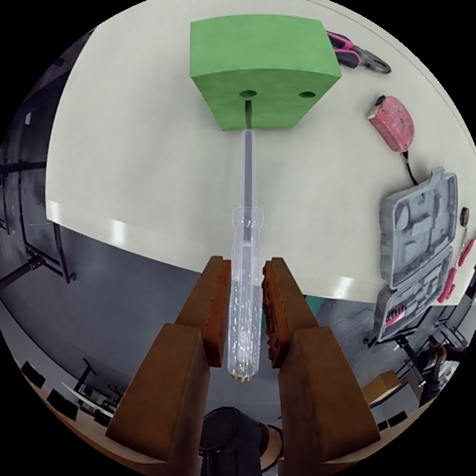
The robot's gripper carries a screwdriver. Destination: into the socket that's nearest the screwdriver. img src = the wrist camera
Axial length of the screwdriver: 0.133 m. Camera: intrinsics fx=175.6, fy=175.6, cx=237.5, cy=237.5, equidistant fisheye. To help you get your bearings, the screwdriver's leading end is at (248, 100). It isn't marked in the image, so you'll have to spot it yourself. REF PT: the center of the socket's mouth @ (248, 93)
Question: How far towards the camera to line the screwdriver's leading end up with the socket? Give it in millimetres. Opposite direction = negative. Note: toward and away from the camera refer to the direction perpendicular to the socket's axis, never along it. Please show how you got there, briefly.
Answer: Leading end at (248, 100), socket at (248, 93)
Gap along the axis ≈ 1.7 mm
Pushed straight in, it lands at (247, 98)
Its miss has a component of 4.1 px away from the camera
Scale that way ≈ 0.82 px/mm
Offset = 4.1 / 0.82 = 5.0 mm
Answer: 5.0

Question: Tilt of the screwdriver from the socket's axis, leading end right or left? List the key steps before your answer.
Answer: Leading end at (248, 100)
50 mm back along its center line: (248, 185)
If it were straight, that would be at (256, 191)
The difference has a component of 7.0 px left
At about 2.2 px/mm, that's 7.0 / 2.2 = 3.2 mm
Its rear end leans asin(3.2 / 50) = 4° that way, so its leading end points right
Answer: Right

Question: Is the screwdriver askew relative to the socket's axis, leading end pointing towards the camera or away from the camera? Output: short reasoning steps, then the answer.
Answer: If it were straight, the screwdriver would be seen about 64° from end-on
It's seen about 41° from end-on
Its rear end leans 64 - 41 = 23° towards the camera, so its leading end points away from the camera
Answer: Away
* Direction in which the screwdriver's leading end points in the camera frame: [0.02, -1.00, 0.07]
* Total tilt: 23°
